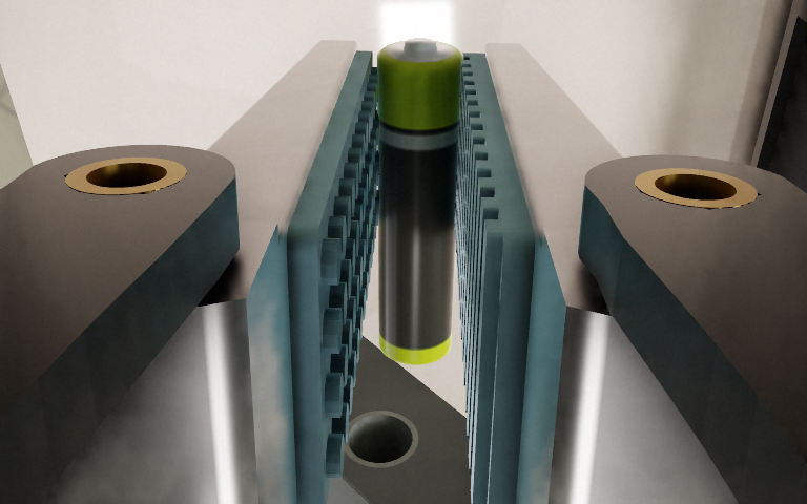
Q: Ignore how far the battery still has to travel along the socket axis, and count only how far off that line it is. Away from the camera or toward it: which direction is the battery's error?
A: Toward the camera.
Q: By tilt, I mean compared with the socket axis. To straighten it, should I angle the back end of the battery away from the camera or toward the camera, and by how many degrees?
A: Toward the camera, 4 degrees
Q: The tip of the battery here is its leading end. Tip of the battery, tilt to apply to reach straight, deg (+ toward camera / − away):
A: -4°
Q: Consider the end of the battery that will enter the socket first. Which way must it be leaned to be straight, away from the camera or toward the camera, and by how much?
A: Away from the camera, 4°
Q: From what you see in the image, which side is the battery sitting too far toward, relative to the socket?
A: The right
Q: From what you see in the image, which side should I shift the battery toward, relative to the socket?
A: The left
